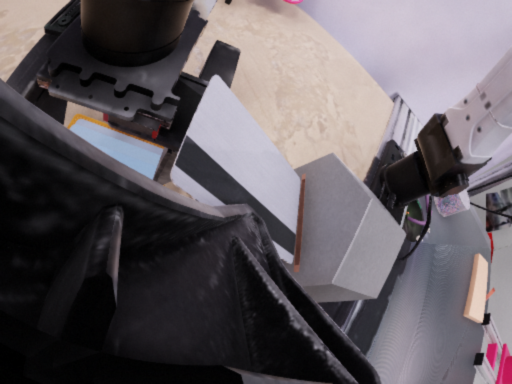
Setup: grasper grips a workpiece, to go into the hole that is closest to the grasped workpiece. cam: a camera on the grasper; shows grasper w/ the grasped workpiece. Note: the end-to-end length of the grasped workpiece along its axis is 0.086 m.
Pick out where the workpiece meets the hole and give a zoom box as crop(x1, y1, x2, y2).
crop(100, 50, 350, 300)
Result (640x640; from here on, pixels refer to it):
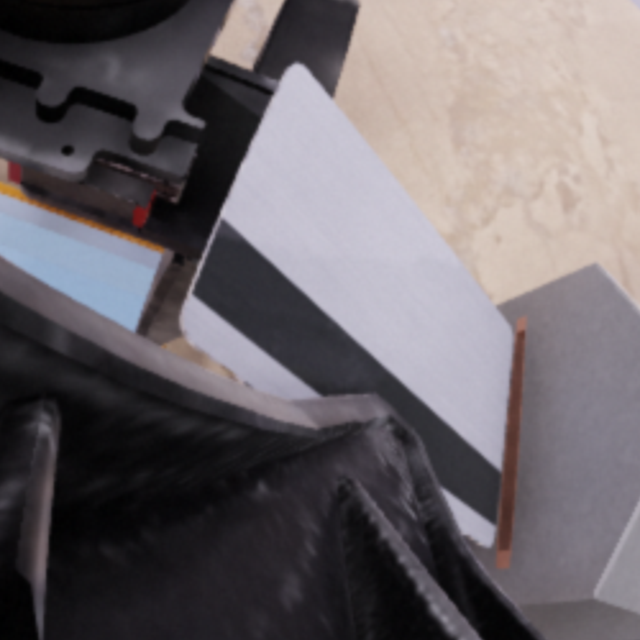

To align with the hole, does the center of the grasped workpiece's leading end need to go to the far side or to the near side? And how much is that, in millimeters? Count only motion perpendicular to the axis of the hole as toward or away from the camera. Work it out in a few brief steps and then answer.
Leading end at (503, 433), hole at (512, 433)
Gap along the axis ≈ 7.1 mm
Pushed straight in, it lands at (522, 444)
Its miss has a component of 14.3 px to the near side
Scale that way ≈ 3.04 px/mm
Offset = 14.3 / 3.04 = 4.7 mm
=> 4.7 mm to the far side

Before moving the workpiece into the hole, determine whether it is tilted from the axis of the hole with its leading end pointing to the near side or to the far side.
far side
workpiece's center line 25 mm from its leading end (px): (450, 379)
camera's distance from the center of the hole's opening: 16.0 cm
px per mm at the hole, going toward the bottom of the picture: 4.3
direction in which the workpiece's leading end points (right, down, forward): [0.52, 0.49, 0.69]
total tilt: 15 degrees
